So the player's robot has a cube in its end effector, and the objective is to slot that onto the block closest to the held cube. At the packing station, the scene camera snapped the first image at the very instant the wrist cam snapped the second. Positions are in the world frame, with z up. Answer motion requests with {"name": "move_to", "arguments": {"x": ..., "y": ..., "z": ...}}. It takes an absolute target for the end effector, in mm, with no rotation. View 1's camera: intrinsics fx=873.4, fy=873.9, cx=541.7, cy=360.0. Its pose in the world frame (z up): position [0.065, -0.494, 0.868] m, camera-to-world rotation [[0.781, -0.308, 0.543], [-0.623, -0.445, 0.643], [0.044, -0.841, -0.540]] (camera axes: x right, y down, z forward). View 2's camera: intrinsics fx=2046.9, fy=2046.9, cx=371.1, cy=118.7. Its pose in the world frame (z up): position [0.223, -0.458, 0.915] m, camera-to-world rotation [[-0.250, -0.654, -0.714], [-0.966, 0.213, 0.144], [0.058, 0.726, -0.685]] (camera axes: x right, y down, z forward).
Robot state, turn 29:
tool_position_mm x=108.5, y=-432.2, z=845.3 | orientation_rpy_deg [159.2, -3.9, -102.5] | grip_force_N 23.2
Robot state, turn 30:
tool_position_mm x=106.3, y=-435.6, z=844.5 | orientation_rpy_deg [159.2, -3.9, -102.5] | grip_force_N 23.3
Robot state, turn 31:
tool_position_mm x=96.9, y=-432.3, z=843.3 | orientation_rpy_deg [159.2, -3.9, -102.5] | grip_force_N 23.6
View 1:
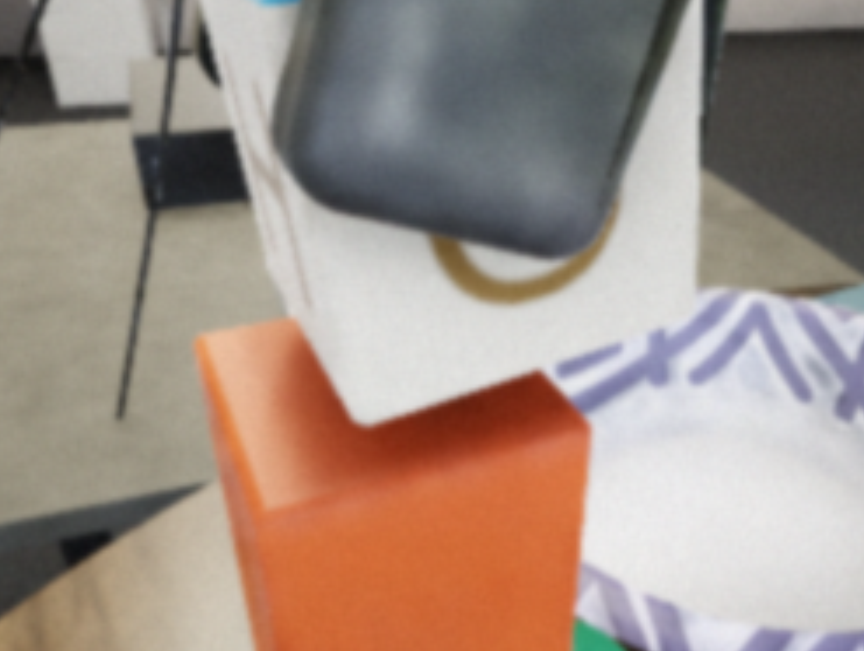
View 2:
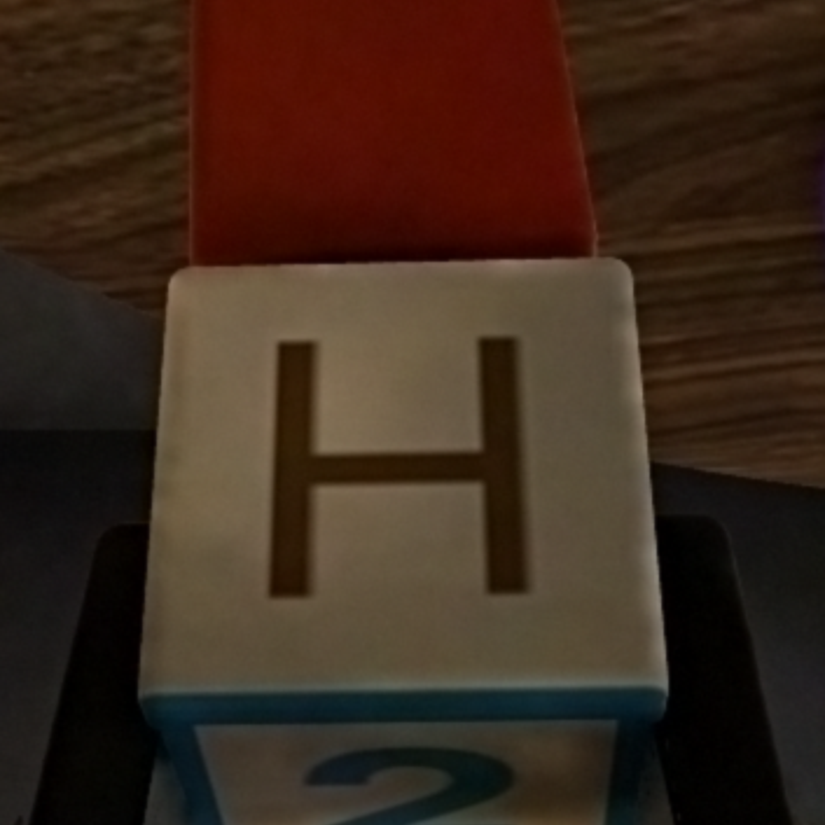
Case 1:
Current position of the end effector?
x=96.9, y=-432.3, z=843.3

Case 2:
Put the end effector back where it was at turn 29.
{"name": "move_to", "arguments": {"x": 108.5, "y": -432.2, "z": 845.3}}
